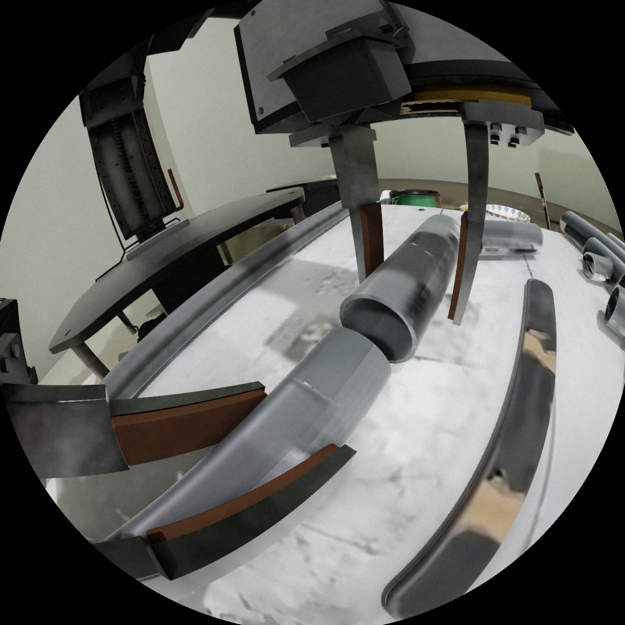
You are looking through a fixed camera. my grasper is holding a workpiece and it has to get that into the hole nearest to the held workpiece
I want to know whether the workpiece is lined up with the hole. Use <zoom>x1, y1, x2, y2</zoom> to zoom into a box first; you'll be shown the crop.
<zoom>170, 250, 460, 540</zoom>
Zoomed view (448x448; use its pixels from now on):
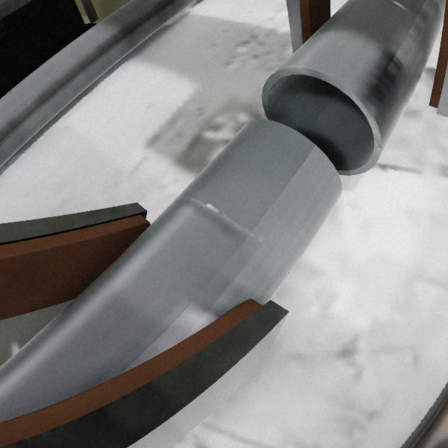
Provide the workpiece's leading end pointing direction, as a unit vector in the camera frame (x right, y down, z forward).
[0.64, -0.60, 0.48]
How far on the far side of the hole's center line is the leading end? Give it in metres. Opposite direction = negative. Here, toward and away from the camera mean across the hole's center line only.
+0.002
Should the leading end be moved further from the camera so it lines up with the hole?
no
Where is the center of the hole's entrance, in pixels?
[318, 125]
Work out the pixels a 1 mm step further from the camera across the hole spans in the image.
2.5
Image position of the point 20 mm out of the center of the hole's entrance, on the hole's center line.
[269, 186]
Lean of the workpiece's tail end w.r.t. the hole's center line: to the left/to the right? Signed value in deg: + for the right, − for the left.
0
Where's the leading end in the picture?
[288, 165]
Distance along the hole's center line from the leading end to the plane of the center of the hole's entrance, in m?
0.012 m
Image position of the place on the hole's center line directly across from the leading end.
[290, 161]
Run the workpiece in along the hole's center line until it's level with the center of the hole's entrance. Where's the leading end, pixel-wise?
[317, 129]
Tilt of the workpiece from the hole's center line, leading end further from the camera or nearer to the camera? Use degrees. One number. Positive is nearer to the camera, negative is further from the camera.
0
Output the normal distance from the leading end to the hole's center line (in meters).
0.002 m
